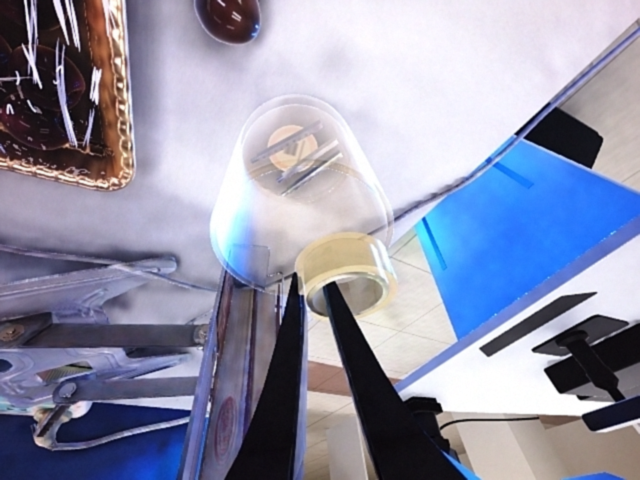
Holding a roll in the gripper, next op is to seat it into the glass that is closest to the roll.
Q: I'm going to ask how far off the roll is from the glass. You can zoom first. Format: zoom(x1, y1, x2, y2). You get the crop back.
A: zoom(110, 90, 500, 480)
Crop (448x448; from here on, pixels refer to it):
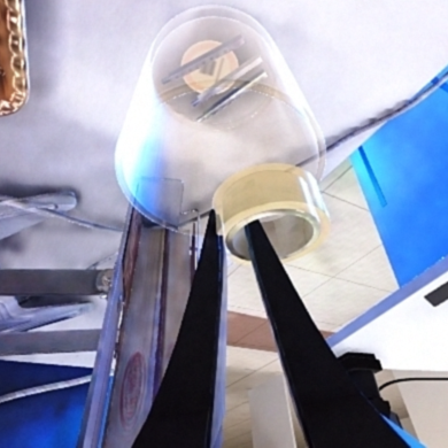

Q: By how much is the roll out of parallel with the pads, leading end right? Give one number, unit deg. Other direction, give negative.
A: 0

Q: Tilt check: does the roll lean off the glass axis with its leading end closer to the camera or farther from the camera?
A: closer

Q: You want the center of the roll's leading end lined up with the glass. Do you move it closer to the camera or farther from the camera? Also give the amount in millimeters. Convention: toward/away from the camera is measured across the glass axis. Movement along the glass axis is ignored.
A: closer, 10 mm

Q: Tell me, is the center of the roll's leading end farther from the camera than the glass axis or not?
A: yes
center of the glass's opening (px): [223, 175]
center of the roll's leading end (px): [265, 200]
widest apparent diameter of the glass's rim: 197 px
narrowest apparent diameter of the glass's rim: 144 px
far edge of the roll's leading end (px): [267, 229]
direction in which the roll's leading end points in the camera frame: [-0.12, -0.72, 0.69]
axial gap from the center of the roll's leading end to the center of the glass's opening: 7 mm
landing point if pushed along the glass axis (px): [262, 187]
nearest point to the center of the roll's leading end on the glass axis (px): [224, 187]
